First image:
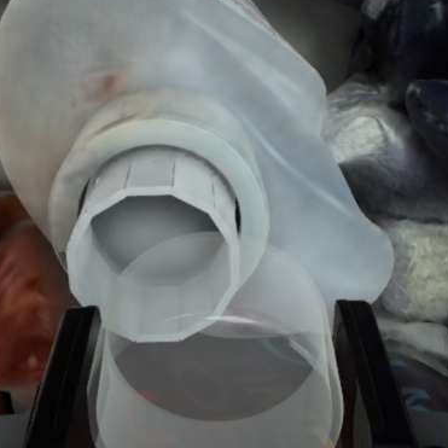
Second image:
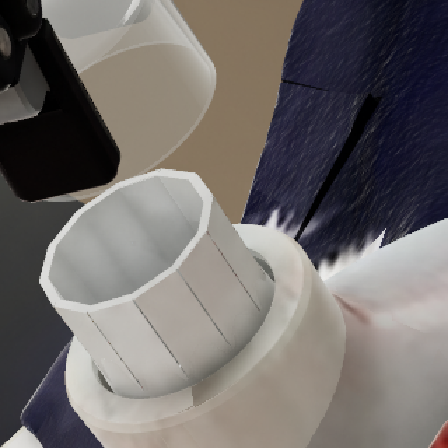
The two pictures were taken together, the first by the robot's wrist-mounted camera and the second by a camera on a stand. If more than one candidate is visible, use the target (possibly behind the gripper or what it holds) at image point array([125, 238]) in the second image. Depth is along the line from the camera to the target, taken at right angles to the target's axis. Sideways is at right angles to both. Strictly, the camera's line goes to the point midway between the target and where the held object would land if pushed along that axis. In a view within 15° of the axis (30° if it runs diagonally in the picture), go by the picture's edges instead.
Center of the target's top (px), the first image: (153, 267)
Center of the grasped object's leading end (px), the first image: (214, 333)
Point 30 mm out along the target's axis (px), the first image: (144, 340)
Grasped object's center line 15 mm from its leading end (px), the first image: (214, 380)
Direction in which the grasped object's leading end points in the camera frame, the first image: [0.04, -0.38, 0.93]
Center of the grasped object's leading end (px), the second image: (111, 119)
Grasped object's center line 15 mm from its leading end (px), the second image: (76, 64)
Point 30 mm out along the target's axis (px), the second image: (50, 131)
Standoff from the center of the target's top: 19.4 mm
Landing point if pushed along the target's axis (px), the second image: (158, 187)
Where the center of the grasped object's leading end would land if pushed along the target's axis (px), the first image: (212, 287)
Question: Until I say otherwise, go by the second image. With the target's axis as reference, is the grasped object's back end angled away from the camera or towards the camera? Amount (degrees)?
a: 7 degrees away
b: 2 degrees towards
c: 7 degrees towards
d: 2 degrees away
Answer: b
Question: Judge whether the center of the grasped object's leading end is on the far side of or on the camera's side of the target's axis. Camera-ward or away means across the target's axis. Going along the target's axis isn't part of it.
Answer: Far side
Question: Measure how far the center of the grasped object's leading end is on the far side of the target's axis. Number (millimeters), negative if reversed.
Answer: +8.6
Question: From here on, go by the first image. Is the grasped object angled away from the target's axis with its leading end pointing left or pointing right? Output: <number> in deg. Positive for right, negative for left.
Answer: +1
